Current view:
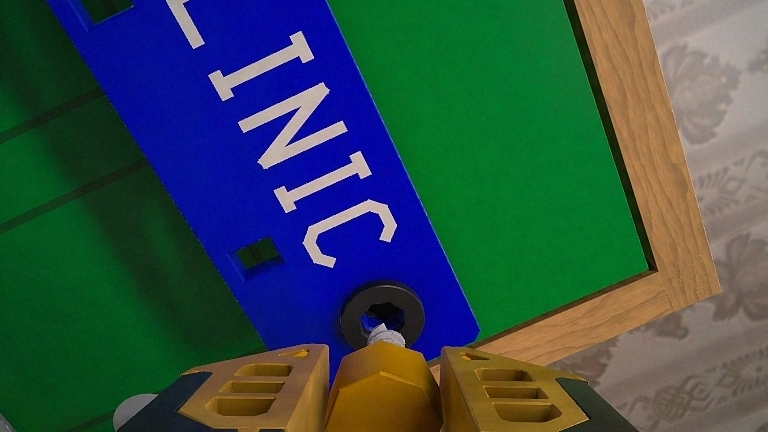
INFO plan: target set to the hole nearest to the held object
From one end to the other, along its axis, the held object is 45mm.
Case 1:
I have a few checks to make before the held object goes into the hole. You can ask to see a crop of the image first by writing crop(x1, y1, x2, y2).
crop(310, 252, 490, 432)
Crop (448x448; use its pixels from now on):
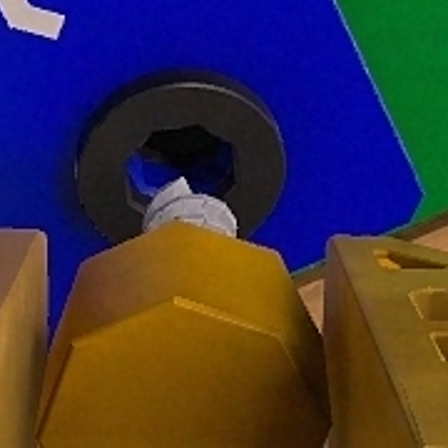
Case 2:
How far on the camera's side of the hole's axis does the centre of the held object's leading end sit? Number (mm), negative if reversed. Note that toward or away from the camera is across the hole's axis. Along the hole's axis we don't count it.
+1
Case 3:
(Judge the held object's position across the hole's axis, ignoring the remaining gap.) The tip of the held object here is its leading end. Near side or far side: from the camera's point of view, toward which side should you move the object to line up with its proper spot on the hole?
Far side
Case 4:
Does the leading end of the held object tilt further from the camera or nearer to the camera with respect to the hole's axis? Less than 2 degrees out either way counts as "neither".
Further
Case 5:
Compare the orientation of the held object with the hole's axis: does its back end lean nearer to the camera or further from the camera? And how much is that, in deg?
Nearer, 11 degrees
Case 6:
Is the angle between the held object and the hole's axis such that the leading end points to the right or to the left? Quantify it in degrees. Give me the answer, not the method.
Right, 5 degrees
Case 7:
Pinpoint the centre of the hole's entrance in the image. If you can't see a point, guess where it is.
[182, 175]
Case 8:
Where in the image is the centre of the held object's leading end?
[189, 218]
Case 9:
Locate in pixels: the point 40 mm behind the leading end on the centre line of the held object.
[183, 406]
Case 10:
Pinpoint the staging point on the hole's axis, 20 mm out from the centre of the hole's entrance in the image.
[202, 280]
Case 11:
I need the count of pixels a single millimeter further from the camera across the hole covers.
7.4
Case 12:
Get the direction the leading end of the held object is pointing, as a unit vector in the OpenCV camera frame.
[0.02, -0.26, 0.96]
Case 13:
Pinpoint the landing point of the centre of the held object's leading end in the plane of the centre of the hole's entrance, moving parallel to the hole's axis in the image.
[180, 169]
